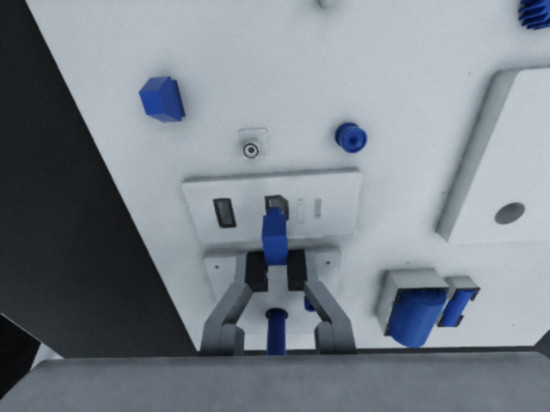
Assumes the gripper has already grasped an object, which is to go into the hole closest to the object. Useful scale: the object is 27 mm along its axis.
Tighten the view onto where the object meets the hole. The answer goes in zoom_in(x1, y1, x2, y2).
zoom_in(240, 140, 370, 270)
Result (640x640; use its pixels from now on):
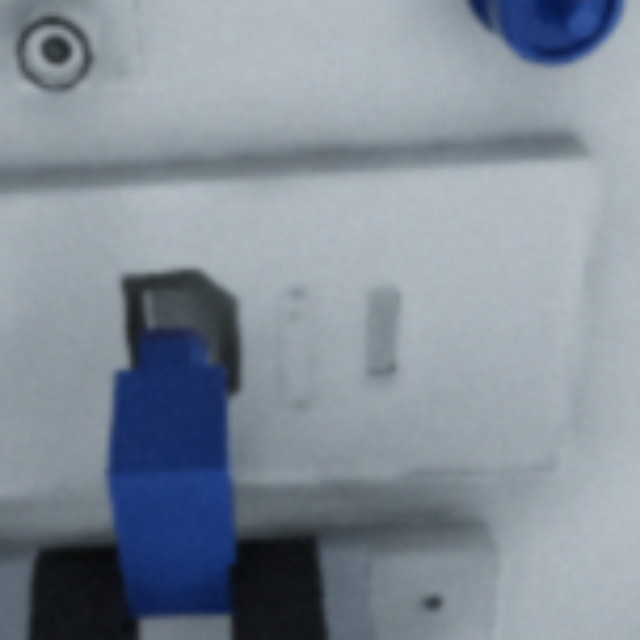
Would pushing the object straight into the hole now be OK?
Not yet. Swing the object's rear end 6° toward the viewer, pivoting on its leading end. Shift the object 0.5 mm to the right and 6.1 mm away from the viewer. Then push it straight in.
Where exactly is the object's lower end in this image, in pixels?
(178, 383)
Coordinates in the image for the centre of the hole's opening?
(183, 347)
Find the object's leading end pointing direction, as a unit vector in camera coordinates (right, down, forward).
[0.01, -0.58, 0.81]
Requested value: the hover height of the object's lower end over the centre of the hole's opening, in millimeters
18.6
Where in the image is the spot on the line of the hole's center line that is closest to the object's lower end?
(181, 424)
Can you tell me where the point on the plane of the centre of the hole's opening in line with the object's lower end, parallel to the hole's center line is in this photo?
(180, 309)
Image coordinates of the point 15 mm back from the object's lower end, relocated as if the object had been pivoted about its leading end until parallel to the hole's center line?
(175, 458)
